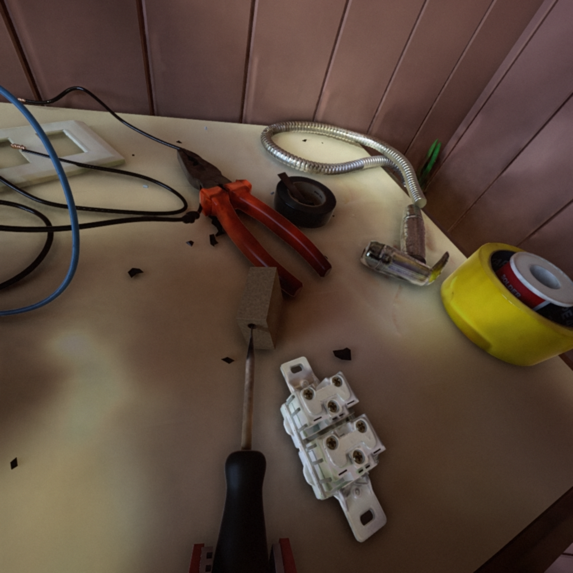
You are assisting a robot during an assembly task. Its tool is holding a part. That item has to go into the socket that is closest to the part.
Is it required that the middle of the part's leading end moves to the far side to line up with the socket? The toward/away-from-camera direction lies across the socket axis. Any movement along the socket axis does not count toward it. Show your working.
Leading end at (252, 327), socket at (252, 326)
Gap along the axis ≈ 2.3 mm
Pushed straight in, it lands at (252, 324)
Its miss has a component of 1.7 px to the near side
Scale that way ≈ 0.86 px/mm
Offset = 1.7 / 0.86 = 2.0 mm
Answer: yes
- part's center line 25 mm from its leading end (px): (250, 369)
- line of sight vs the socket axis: 60 degrees
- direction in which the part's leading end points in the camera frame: [-0.03, -0.79, 0.61]
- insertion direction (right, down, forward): [0.12, -0.76, 0.64]
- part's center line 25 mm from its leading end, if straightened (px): (242, 368)
